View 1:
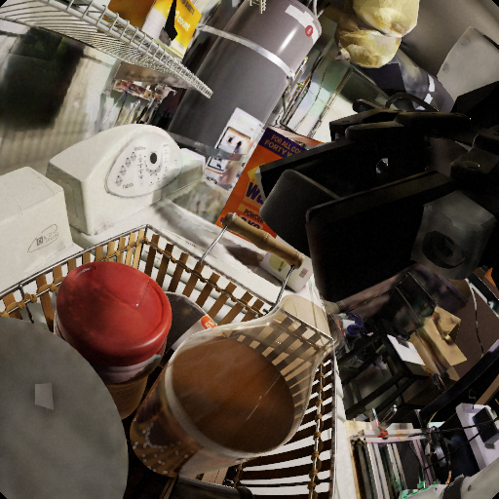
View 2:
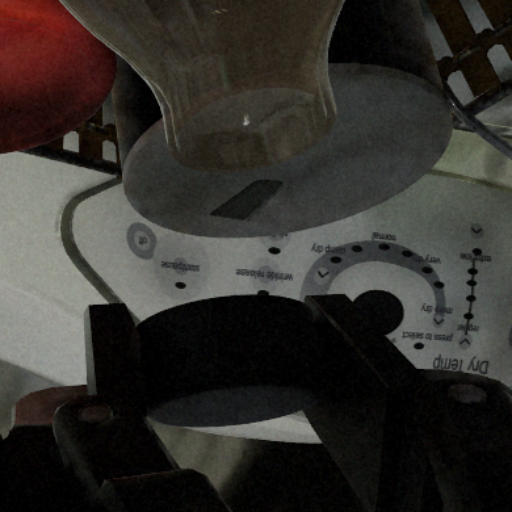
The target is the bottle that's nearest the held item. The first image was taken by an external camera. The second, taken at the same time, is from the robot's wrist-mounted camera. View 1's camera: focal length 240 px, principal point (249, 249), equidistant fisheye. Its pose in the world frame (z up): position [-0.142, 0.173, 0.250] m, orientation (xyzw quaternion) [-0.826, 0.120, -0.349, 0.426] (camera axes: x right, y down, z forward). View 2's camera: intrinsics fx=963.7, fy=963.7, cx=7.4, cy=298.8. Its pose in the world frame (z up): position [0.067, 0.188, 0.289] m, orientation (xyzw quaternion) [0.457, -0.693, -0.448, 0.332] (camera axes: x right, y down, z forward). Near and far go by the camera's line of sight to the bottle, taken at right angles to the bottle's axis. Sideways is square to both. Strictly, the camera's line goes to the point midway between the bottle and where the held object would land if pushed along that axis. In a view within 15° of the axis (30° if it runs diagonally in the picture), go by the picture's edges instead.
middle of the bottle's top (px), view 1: (311, 320)
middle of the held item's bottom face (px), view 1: (306, 237)
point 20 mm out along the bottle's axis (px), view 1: (347, 277)
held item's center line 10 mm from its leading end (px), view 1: (325, 207)
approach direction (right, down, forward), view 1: [-0.47, 0.79, 0.39]
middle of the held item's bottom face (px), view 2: (220, 326)
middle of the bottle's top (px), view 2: (250, 132)
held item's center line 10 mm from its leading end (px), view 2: (228, 384)
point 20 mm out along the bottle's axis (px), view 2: (270, 246)
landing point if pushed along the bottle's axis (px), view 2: (201, 193)
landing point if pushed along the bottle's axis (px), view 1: (261, 301)
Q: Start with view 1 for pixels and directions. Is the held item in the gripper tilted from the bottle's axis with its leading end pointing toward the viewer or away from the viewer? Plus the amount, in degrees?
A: 1° away
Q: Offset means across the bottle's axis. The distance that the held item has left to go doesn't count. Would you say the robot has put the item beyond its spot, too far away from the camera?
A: No
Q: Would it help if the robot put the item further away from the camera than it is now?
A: Yes
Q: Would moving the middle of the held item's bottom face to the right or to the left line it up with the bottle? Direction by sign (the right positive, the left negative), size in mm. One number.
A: +17.1
